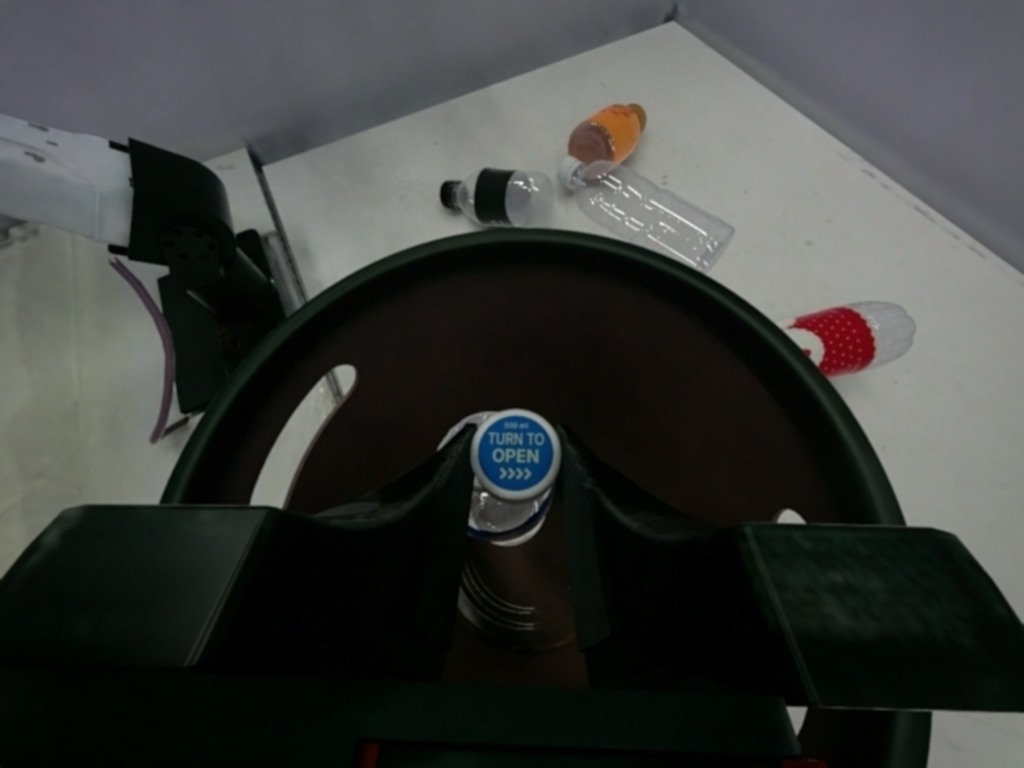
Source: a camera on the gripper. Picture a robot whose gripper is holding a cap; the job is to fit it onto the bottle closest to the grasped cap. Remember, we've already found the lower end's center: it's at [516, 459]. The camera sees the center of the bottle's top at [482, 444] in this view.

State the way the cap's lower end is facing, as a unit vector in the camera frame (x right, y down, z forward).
[0.03, 0.36, 0.93]
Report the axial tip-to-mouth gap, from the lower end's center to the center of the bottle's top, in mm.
4.6
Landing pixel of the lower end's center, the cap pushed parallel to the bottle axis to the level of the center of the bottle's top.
[516, 462]
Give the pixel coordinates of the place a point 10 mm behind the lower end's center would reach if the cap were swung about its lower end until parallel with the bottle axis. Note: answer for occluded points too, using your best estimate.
[515, 453]
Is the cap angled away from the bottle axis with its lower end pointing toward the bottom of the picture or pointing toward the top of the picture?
Up
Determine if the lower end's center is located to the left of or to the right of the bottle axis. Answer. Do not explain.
Right
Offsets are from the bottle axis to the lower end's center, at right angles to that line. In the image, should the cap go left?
Yes
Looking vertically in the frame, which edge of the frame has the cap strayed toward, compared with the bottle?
The bottom edge
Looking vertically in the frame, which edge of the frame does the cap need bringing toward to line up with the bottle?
The top edge
